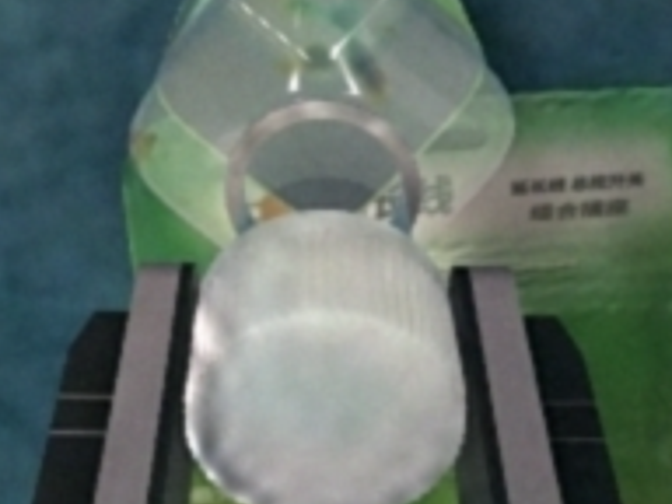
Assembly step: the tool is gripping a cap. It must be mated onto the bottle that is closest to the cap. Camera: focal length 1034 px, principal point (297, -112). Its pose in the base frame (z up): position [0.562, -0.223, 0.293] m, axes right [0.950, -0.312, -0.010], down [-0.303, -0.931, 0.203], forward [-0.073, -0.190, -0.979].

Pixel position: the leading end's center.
(323, 312)
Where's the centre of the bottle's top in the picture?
(322, 194)
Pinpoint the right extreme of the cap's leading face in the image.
(449, 310)
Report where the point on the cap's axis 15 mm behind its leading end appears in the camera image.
(325, 410)
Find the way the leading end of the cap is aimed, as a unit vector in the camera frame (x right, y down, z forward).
[0.01, -0.35, 0.94]
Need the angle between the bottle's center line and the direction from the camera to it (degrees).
28.2 degrees
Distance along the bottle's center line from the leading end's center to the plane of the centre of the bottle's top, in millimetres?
36.5 mm
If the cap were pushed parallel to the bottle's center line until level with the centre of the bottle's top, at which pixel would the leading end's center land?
(319, 175)
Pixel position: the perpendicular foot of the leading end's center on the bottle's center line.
(326, 335)
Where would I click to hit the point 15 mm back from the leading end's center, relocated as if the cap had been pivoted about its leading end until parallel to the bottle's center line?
(325, 393)
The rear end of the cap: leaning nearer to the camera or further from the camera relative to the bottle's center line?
further
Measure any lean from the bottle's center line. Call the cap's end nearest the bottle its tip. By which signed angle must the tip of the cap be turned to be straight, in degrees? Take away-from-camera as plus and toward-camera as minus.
+8.7°
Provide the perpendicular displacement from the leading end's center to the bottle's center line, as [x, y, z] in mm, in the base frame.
[-0.6, -3.2, 0.0]
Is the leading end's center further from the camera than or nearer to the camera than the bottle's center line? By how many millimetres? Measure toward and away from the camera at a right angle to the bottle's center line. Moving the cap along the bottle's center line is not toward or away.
nearer, 3.2 mm
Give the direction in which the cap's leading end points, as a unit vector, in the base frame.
[0.05, 0.14, -0.99]
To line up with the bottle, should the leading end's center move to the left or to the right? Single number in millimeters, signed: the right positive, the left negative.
0.4
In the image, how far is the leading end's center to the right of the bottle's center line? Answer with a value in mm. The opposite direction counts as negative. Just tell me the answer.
-0.4
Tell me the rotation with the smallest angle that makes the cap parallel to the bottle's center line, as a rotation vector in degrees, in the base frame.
[-8, 3, 0]
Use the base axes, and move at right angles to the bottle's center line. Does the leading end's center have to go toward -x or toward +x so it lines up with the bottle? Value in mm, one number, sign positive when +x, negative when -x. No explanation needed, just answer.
-0.6
